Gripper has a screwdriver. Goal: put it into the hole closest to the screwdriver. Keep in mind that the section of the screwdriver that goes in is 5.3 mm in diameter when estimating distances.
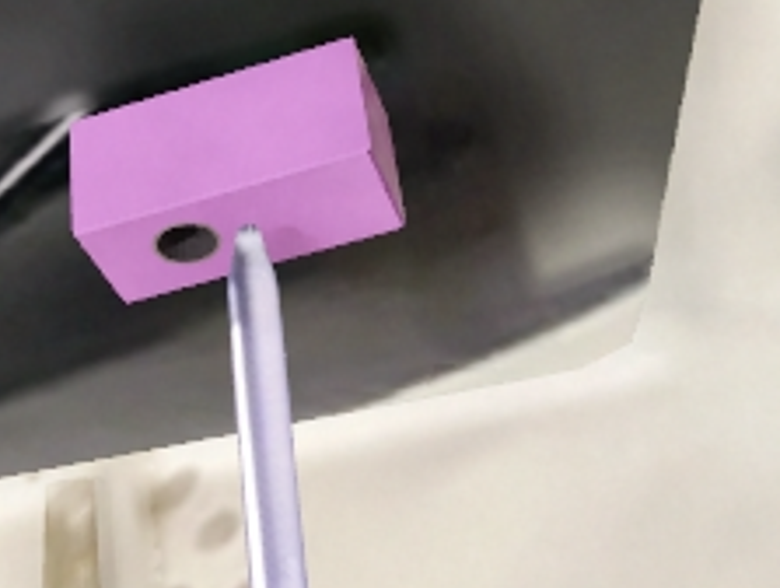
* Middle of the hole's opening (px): [186, 243]
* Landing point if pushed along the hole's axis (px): [244, 201]
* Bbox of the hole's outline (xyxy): [156, 225, 217, 261]
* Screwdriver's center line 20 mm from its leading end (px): [262, 394]
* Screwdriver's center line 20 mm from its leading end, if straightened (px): [265, 393]

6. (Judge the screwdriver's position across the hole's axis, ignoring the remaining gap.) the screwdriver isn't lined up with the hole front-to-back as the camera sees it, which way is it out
forward, toward the camera

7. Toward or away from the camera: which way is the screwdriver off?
Toward the camera
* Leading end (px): [247, 230]
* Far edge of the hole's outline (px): [189, 261]
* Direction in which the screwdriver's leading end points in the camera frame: [-0.07, -0.83, 0.55]
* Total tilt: 1°
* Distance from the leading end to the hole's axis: 9 mm
